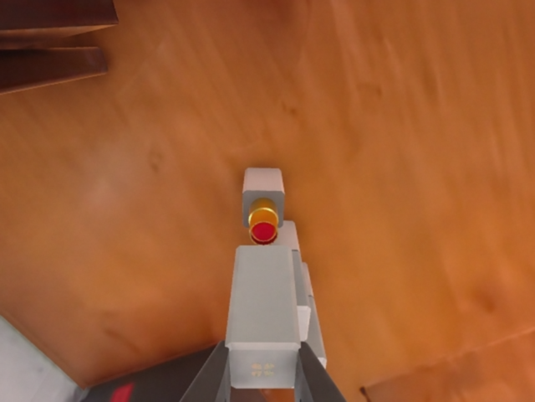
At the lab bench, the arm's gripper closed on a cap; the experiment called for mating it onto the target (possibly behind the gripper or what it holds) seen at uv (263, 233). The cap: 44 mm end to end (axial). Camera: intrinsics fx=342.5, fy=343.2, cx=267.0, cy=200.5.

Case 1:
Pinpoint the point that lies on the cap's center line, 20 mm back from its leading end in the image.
[263, 305]
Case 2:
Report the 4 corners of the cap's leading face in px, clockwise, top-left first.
[235, 245], [291, 245], [289, 285], [238, 285]
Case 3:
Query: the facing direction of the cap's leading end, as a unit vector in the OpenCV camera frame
[0.00, -0.52, 0.85]
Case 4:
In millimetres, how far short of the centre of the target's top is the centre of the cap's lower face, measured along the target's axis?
21.9 mm
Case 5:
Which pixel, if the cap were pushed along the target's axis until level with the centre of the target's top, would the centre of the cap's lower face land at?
[263, 237]
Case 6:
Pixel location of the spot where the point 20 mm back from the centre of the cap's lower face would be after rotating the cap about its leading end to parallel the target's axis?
[264, 301]
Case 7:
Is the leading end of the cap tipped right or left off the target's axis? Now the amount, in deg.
1.0° right
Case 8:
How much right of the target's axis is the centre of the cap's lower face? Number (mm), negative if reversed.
-0.2
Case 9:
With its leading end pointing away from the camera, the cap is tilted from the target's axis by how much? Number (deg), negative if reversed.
-6.0
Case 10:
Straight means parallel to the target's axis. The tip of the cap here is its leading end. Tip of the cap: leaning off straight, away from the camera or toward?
Toward
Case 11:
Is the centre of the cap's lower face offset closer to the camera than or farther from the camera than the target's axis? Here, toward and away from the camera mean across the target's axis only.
Farther
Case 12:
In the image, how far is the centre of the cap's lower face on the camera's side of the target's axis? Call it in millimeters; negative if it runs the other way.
-1.9
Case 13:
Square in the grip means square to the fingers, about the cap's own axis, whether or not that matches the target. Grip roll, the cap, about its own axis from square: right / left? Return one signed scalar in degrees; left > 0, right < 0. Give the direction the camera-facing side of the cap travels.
1.3
